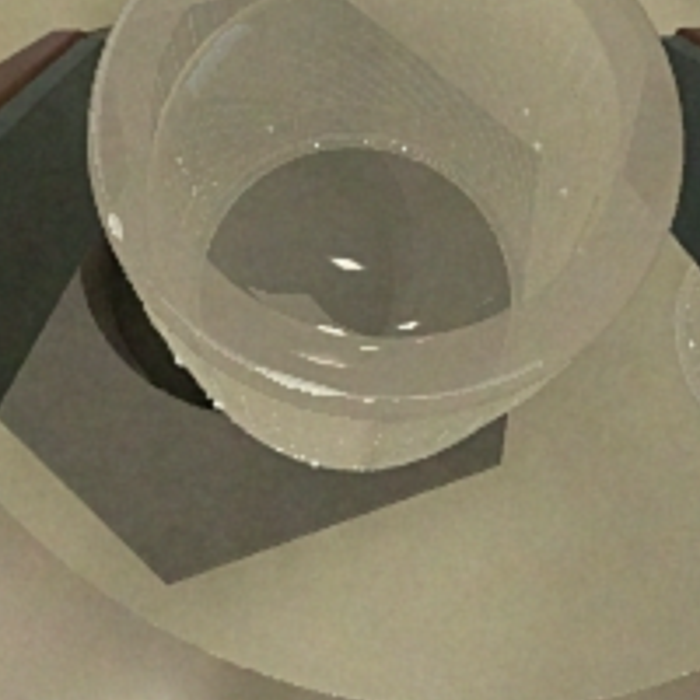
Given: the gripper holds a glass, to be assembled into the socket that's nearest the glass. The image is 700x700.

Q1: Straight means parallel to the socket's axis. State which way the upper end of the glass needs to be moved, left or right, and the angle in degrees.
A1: Right, 3 degrees
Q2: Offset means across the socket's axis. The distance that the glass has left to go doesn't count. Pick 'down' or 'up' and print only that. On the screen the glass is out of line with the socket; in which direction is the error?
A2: down
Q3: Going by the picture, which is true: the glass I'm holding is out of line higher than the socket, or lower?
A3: lower
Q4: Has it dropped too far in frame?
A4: Yes
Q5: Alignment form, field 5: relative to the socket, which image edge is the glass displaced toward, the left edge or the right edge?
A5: Right edge
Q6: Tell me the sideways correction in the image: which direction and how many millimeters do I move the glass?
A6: Left, 25.3 mm
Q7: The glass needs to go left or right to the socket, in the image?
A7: Left
